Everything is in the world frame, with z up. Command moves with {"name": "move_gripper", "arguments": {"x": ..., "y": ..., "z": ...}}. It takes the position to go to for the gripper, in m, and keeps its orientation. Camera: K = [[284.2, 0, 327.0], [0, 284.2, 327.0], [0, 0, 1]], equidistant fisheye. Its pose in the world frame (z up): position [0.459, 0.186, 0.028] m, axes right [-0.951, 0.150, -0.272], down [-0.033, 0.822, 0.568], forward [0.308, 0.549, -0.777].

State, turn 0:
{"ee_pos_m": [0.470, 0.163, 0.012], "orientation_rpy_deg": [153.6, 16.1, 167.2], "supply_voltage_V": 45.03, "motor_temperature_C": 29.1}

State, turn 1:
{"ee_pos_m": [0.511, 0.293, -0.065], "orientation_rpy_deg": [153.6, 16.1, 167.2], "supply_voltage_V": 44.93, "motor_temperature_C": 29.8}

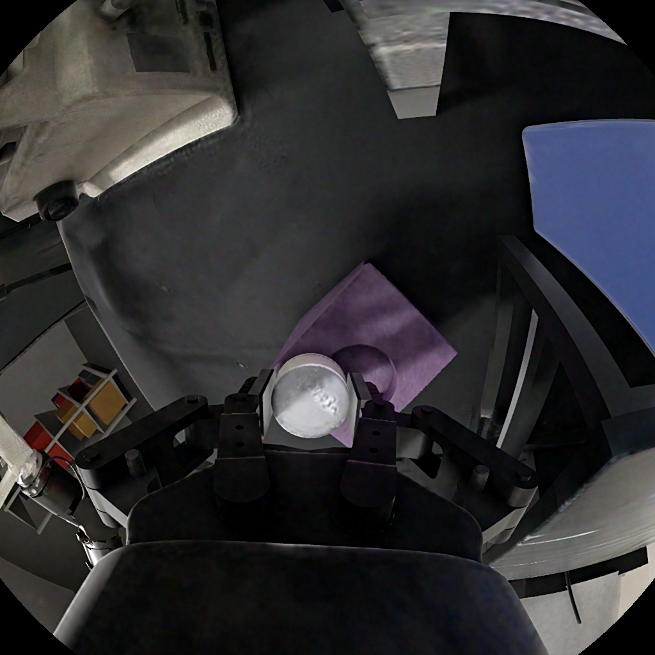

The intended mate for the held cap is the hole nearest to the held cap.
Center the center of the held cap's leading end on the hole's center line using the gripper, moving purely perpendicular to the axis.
{"name": "move_gripper", "arguments": {"x": 0.485, "y": 0.295, "z": -0.073}}
